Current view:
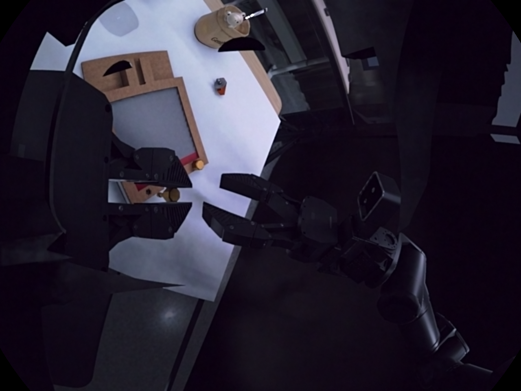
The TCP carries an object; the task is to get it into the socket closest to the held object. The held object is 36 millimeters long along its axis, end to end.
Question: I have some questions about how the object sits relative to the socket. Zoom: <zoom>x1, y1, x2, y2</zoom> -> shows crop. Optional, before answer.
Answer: <zoom>110, 150, 210, 250</zoom>
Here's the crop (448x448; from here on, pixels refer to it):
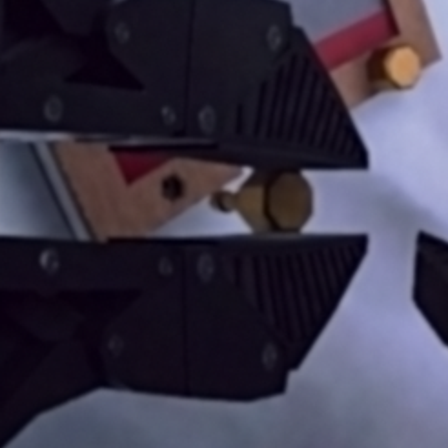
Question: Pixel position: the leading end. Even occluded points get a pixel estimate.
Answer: (211, 201)
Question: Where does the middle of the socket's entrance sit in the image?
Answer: (173, 189)
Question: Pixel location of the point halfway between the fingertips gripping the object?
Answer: (314, 201)
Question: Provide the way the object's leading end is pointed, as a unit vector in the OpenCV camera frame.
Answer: [-0.86, 0.00, 0.50]
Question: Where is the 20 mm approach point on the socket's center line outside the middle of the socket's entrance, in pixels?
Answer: (204, 190)
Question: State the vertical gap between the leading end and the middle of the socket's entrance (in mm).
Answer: 30 mm
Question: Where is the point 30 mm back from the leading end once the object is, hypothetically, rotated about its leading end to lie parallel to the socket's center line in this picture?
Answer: (269, 205)
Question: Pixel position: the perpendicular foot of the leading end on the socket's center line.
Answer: (221, 190)
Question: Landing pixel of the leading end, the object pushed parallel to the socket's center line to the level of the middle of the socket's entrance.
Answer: (164, 199)
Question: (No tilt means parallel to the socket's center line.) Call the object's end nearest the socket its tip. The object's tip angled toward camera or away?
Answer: toward
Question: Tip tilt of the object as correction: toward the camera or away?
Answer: As correction, the tip should be tilted 3° away from the camera.
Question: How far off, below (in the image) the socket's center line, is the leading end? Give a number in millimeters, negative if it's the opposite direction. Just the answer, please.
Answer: 3
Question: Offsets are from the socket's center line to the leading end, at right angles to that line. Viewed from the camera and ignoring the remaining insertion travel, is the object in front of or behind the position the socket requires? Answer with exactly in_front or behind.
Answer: in_front
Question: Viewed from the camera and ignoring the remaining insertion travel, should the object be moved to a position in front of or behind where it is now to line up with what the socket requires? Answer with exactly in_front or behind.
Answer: behind
